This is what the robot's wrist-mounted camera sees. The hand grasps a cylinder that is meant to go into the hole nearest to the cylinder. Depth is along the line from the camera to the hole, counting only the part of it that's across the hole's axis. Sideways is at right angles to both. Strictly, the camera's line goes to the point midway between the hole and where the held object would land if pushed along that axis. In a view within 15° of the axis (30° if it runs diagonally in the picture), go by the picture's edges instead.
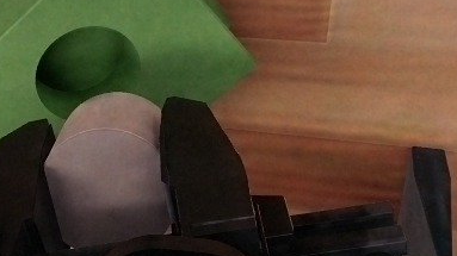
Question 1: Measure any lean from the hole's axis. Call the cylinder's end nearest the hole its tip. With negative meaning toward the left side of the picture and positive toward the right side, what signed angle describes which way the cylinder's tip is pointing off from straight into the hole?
+12°
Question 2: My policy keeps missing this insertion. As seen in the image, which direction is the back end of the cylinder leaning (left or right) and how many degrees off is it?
Left, 12 degrees
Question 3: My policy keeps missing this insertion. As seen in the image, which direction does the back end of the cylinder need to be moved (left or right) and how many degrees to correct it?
Right, 12 degrees
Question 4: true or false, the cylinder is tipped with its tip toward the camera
false
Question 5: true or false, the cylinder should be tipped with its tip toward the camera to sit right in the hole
true
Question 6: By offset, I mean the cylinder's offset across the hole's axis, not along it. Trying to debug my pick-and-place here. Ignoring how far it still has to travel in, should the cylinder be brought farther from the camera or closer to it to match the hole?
Closer
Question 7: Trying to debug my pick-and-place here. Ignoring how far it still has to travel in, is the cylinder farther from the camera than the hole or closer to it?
Farther
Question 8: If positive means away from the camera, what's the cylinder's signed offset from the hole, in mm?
+2.4 mm
